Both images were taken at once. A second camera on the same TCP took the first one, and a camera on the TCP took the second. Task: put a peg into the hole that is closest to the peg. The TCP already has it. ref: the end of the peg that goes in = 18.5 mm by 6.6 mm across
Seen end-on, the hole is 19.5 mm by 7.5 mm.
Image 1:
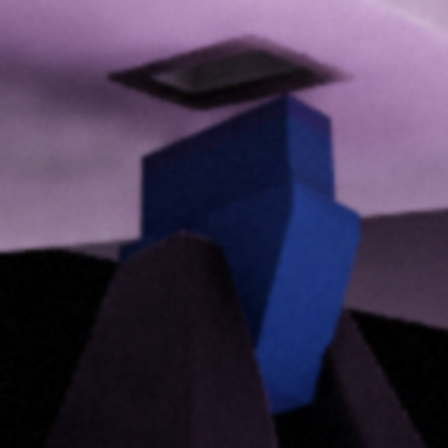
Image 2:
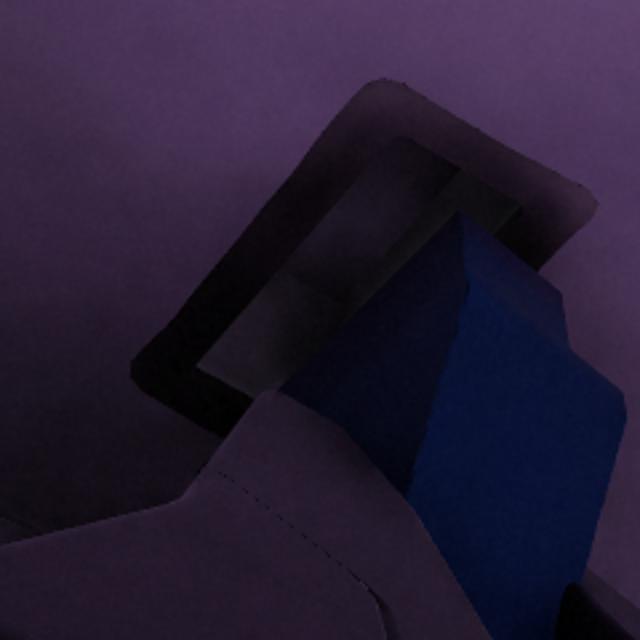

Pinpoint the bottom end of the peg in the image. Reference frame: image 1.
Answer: (233, 137)
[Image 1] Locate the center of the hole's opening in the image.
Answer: (223, 77)
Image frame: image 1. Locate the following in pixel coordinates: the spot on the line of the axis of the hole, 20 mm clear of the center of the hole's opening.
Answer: (191, 283)
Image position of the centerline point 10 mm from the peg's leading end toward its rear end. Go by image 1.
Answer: (235, 234)
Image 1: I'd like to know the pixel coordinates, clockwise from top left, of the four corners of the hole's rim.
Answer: (133, 80), (259, 47), (321, 73), (192, 102)
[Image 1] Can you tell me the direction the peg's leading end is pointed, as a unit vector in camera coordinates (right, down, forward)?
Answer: [-0.02, -0.90, 0.44]
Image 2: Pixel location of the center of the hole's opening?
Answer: (352, 293)
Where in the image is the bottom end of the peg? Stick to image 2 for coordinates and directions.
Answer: (377, 383)
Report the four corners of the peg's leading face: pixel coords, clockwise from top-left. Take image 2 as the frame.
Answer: (194, 471), (459, 208), (563, 293), (299, 549)
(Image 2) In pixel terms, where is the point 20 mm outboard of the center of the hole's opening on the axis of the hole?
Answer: (293, 589)
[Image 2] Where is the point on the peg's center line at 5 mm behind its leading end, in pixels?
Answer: (380, 436)
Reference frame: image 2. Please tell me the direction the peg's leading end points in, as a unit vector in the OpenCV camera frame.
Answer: [-0.09, -0.44, 0.89]
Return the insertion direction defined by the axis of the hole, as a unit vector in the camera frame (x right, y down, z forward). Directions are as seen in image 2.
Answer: [0.06, -0.62, 0.78]
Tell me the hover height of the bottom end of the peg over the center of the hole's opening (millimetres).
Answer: 6
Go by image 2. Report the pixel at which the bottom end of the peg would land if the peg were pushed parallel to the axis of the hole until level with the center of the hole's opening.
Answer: (391, 307)
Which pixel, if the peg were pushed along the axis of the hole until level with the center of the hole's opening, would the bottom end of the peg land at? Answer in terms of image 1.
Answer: (241, 82)
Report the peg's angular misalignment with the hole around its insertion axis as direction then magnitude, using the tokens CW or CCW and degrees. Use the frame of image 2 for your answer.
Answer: CW 8
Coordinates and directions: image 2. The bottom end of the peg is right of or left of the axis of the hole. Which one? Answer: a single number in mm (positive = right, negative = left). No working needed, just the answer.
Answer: 2
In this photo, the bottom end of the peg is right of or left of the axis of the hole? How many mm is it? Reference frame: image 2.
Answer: 2 mm right
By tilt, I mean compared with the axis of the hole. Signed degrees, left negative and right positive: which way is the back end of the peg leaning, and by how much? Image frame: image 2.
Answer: +6°
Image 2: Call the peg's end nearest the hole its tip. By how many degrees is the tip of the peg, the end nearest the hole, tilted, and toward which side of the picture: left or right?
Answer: 6° to the left
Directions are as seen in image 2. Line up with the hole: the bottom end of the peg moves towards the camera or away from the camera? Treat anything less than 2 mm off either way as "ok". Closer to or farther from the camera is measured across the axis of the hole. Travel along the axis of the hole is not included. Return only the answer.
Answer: ok
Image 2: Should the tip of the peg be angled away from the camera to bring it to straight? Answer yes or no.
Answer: no
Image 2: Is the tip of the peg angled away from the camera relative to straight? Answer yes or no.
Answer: yes
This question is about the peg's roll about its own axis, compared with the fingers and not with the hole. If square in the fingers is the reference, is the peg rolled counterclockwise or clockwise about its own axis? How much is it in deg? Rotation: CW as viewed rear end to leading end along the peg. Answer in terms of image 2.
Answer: 8 degrees clockwise
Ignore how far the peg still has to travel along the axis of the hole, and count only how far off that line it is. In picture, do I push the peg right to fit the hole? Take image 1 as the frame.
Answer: No
